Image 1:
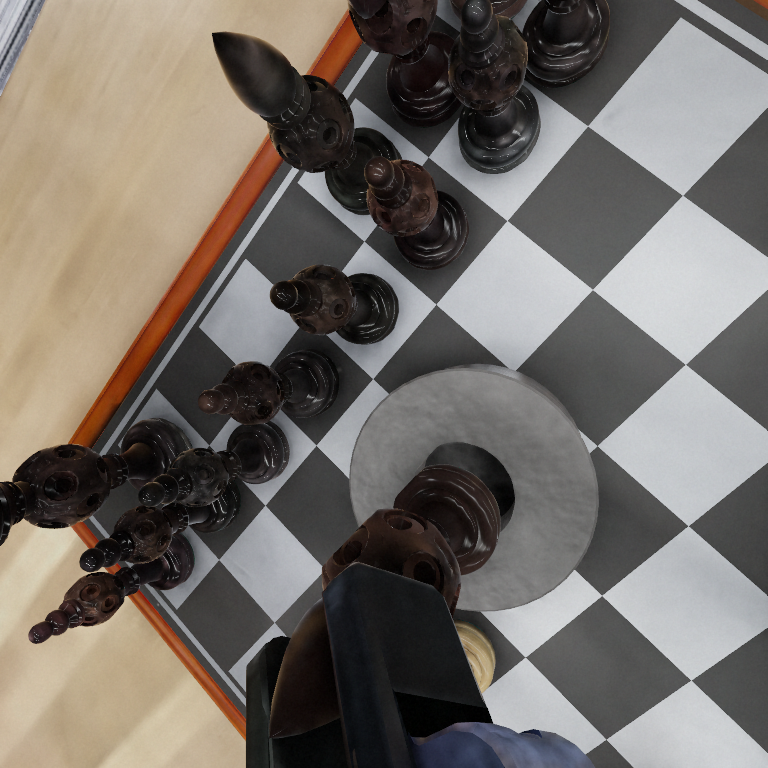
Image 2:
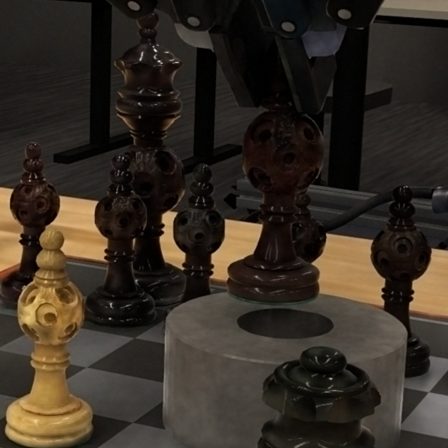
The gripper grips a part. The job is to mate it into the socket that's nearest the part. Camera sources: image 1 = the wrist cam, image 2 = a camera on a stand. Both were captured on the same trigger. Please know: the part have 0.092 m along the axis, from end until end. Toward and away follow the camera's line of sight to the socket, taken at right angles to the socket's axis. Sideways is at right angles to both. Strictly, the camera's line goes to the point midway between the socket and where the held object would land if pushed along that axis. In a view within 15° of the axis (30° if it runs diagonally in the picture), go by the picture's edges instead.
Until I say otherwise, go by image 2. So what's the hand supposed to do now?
Swing the part's rear end 4° nearer to the camera, pivoting on its leading end. Move the part 5.0 mm to the right and 0.8 mm nearer to the camera. Then slide it straight in.
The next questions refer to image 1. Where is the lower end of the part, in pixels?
(450, 514)
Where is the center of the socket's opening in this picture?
(463, 492)
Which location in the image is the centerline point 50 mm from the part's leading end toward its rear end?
(391, 587)
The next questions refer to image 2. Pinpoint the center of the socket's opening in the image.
(285, 323)
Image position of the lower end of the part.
(271, 295)
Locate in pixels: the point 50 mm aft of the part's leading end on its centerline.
(281, 143)
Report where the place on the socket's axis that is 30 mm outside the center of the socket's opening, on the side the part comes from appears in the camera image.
(290, 234)
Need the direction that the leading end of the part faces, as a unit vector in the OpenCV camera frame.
[-0.05, 0.98, 0.17]
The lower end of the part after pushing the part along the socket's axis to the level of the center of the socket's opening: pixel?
(270, 321)
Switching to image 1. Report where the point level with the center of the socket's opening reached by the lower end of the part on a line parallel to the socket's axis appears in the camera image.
(455, 504)
